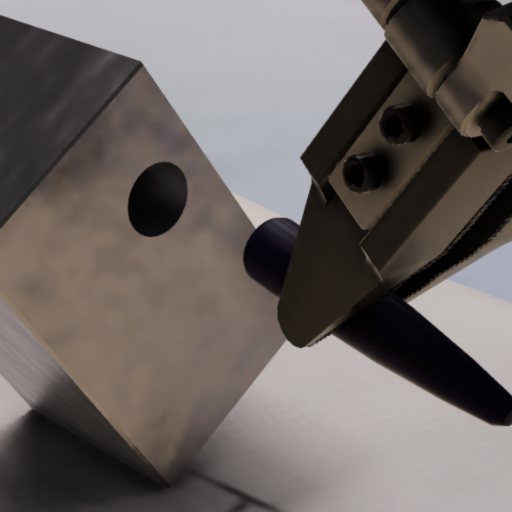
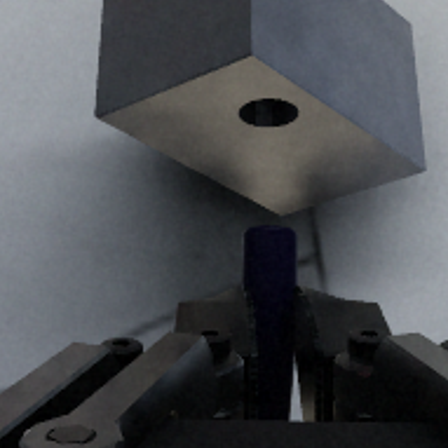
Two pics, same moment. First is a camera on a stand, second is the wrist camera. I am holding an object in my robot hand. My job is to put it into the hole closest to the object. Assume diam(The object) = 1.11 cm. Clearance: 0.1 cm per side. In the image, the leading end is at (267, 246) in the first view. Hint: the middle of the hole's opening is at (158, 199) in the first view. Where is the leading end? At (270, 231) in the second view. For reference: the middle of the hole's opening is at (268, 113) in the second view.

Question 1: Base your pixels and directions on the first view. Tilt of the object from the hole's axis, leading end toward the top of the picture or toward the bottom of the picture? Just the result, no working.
up

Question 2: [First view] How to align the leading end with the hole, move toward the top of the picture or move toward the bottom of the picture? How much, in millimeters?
up, 0.2 mm

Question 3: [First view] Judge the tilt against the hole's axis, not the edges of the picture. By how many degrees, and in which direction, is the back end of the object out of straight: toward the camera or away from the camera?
4°, away from the camera
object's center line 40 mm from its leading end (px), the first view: (449, 374)
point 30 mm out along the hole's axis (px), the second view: (271, 244)
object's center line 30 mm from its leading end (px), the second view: (268, 384)
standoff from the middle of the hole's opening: 27.1 mm
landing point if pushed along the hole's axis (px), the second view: (267, 113)
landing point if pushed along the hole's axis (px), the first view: (157, 200)
